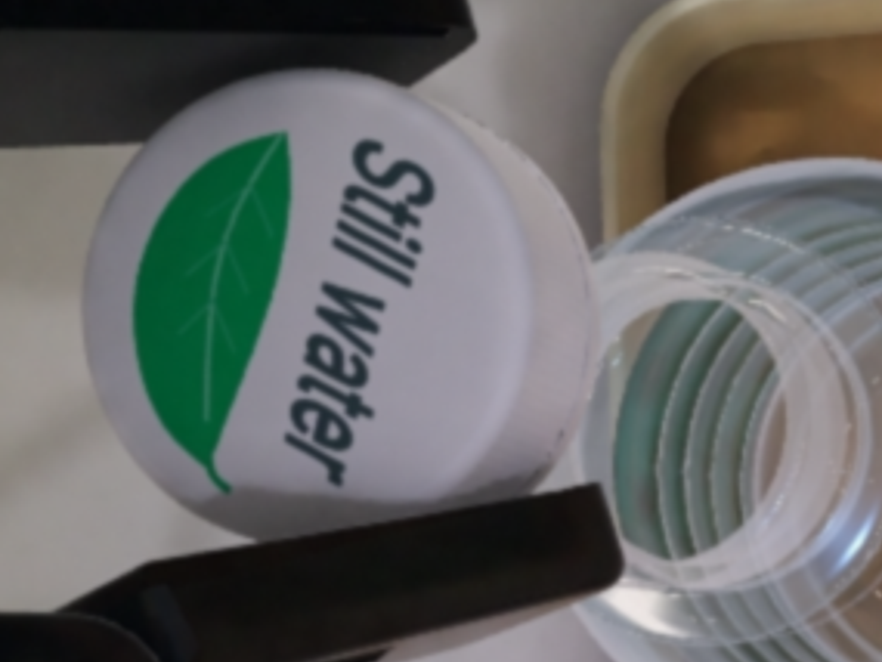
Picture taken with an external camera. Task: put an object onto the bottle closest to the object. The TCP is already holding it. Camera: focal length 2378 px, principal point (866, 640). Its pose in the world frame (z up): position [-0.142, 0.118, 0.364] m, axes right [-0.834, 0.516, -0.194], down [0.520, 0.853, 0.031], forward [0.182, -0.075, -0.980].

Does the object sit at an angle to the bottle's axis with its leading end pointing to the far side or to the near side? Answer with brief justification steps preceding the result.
If it were straight, the object would be seen about 23° from end-on
It's seen about 21° from end-on
Its rear end leans 23 - 21 = 2° to the near side, so its leading end points to the far side
=> Far side
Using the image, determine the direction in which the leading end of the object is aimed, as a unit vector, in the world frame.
[0.04, -0.02, -1.00]
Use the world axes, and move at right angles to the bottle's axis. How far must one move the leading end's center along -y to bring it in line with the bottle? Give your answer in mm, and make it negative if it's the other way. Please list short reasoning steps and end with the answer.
Move toward the bottom of the picture ≈ 2.2 mm, along [0.71, 0.71, 0.00]
Move to the far side ≈ -17.8 mm, along [0.71, -0.71, 0.00]
y: 2.2 × 0.71 + -17.8 × -0.71 = 14.2 mm
=> -14.2
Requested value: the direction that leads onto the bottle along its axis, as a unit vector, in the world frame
[0.00, 0.00, -1.00]
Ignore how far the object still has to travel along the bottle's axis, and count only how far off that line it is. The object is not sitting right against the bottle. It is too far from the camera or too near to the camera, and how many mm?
Too far from the camera, by 17.8 mm.
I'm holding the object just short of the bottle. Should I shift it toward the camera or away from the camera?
I should shift it toward the camera.
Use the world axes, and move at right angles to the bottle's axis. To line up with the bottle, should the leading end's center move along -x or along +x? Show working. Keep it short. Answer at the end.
Move toward the bottom of the picture ≈ 2.2 mm, along [0.71, 0.71, 0.00]
Move to the far side ≈ -17.8 mm, along [0.71, -0.71, 0.00]
x: 2.2 × 0.71 + -17.8 × 0.71 = -11.1 mm
=> -x
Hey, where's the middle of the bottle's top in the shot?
(643, 420)
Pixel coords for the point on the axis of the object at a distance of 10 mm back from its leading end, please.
(329, 314)
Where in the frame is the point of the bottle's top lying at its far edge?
(484, 383)
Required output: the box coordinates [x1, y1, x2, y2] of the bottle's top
[480, 248, 810, 591]
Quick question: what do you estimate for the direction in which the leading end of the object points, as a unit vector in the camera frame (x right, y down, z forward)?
[0.15, -0.03, 0.99]
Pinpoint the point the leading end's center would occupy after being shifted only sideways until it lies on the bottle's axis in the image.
(605, 412)
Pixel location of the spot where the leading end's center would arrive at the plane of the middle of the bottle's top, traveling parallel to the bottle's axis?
(429, 341)
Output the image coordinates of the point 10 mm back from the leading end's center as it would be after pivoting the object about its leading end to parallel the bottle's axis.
(323, 315)
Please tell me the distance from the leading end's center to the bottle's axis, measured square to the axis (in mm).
18.0
